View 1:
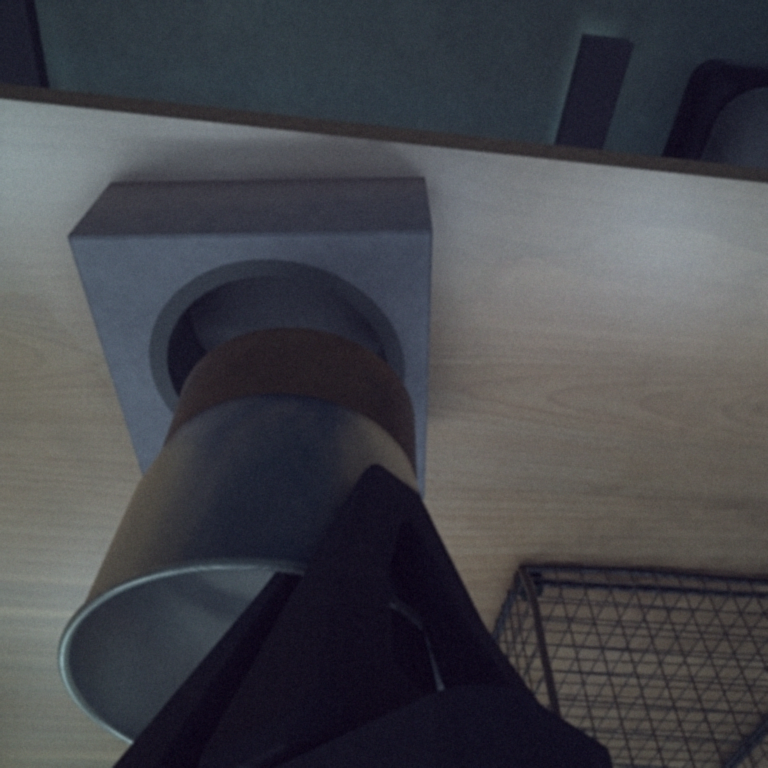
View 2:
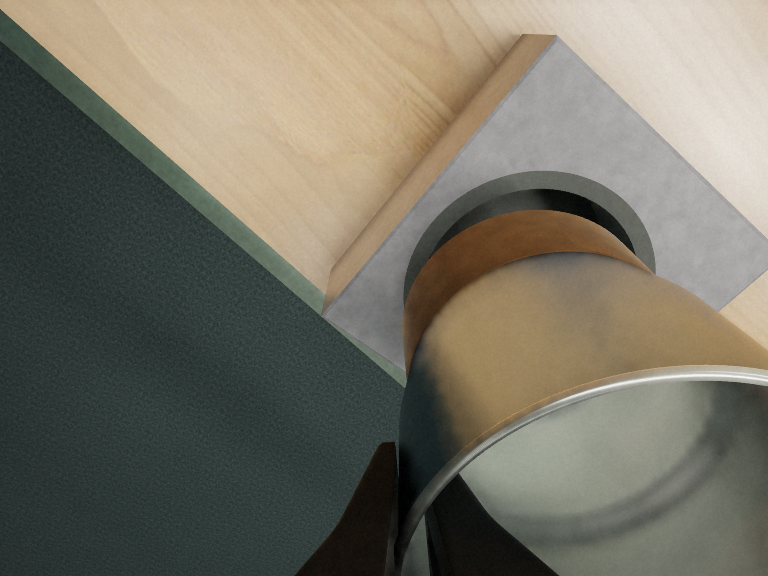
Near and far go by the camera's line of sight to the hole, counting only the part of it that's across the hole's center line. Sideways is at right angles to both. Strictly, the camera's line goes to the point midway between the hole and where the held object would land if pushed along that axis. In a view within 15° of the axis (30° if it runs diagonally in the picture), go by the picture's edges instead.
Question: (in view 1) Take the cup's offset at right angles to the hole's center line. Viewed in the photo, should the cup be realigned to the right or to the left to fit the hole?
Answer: Left
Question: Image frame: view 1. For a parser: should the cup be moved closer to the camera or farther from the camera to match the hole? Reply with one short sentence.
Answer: It should be moved farther from the camera.
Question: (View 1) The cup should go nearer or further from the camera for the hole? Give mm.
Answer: Further, 4 mm.
